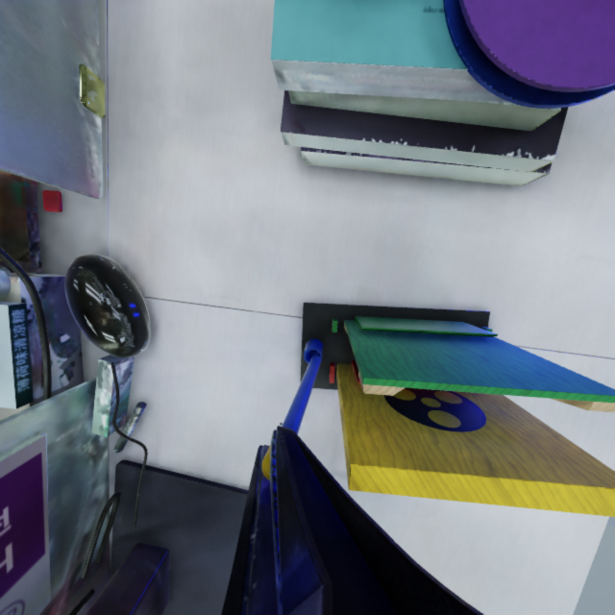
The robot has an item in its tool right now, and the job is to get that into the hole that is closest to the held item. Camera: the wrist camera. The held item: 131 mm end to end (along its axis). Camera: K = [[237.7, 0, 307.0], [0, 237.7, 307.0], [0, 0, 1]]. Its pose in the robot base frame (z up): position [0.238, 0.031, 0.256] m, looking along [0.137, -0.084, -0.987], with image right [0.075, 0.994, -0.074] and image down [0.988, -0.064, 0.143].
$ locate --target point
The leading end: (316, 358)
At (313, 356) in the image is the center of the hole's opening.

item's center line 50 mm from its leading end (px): (307, 383)
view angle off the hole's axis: 20°
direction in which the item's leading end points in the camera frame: [0.18, -0.16, 0.97]

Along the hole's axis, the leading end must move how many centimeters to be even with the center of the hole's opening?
Unclear at this size: about 0.00 to 1.80 cm. A closer look would settle it.
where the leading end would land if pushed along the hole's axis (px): (316, 357)
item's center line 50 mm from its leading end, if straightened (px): (314, 382)

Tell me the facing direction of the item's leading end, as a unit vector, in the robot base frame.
[-0.01, 0.11, -0.99]

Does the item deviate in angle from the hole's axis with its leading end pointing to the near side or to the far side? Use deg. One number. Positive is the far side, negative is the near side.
-2

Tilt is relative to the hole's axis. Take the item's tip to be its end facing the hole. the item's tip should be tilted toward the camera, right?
no

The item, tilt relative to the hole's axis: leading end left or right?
right

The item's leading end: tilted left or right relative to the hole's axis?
right

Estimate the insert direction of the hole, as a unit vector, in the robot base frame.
[0.00, 0.00, -1.00]

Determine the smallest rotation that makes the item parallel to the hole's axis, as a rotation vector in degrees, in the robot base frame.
[-6, -1, 0]

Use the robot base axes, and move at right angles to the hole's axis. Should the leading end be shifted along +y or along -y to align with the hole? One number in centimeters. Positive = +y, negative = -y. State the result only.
-0.36
